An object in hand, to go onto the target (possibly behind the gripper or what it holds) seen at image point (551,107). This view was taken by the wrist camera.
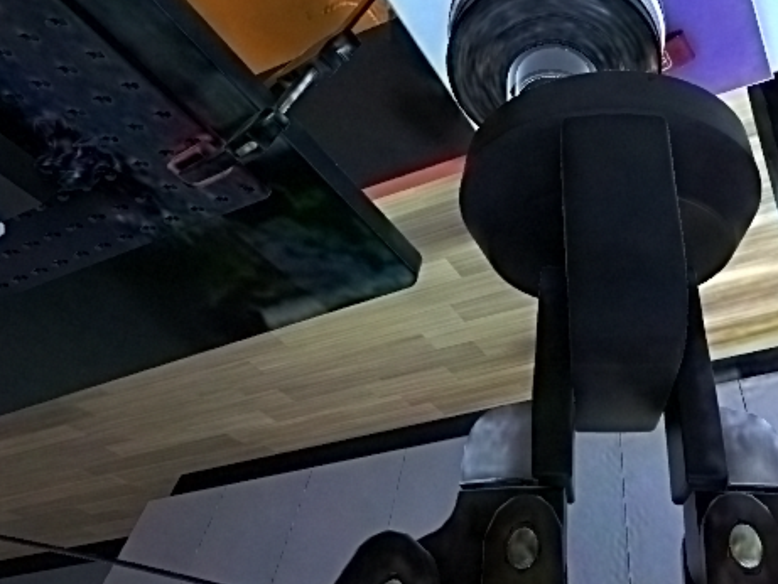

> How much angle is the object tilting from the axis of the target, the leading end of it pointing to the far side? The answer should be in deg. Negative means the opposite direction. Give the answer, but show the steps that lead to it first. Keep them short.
Leading end at (606, 171)
50 mm back along its center line: (620, 372)
If it were straight, that would be at (617, 353)
The difference has a component of 22.9 px to the far side
At about 2.73 px/mm, that's 22.9 / 2.73 = 8.4 mm
Its tail end leans asin(8.4 / 50) = 10° that way, so its leading end points to the near side
=> -10
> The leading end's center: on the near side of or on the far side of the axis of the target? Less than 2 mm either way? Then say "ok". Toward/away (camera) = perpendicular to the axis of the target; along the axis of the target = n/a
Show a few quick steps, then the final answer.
Leading end at (606, 171), target at (551, 107)
Gap along the axis ≈ 27.9 mm
Pushed straight on, it lands at (603, 110)
Its miss has a component of 2.0 px to the far side
Scale that way ≈ 2.51 px/mm
Offset = 2.0 / 2.51 = 0.8 mm
=> ok
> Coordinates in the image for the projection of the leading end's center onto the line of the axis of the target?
(547, 169)
